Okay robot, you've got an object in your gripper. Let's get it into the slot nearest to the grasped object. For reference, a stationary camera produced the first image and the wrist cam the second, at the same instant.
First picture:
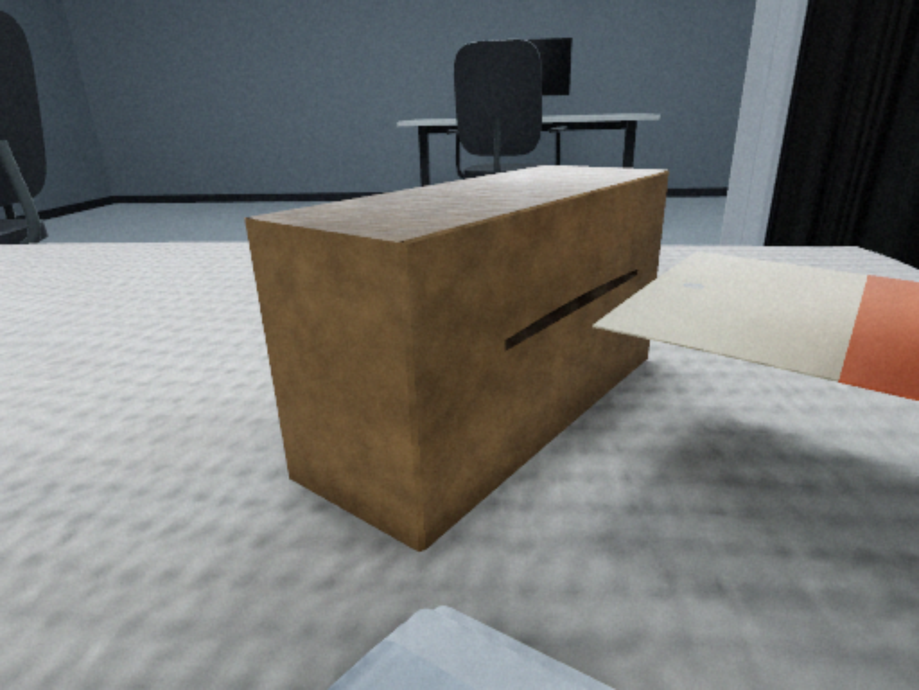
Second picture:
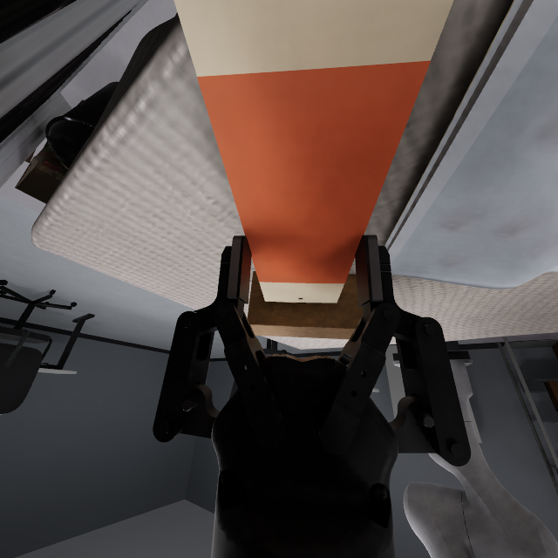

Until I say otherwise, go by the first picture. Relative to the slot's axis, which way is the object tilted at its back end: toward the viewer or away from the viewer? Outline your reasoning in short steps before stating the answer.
If it were straight, the object would be seen about 72° from end-on
It's seen about 74° from end-on
Its back end leans 74 - 72 = 2° away from the viewer, so its leading end points toward the viewer
=> away

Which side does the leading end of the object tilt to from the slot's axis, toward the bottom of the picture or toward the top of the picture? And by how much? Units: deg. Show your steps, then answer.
Leading end at (655, 281)
30 mm back along its center line: (803, 308)
If it were straight, that would be at (803, 304)
The difference has a component of 3.4 px toward the bottom of the picture
At about 5.09 px/mm, that's 3.4 / 5.09 = 0.7 mm
Its back end leans asin(0.7 / 30) = 1° that way, so its leading end points toward the top of the picture
=> 1° up

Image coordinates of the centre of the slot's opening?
(583, 300)

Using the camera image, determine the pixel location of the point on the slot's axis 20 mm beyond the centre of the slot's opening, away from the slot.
(661, 315)

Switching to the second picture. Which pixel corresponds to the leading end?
(300, 302)

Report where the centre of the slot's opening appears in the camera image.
(300, 301)

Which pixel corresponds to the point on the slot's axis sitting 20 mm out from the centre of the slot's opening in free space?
(301, 293)

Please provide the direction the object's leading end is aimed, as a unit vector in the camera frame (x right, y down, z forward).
[0.07, 0.50, 0.86]

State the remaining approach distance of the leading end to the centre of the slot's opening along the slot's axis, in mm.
17.3 mm

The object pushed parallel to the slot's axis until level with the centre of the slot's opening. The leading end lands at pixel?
(299, 308)

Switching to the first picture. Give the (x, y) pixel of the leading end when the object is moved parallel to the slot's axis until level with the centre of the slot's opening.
(586, 270)
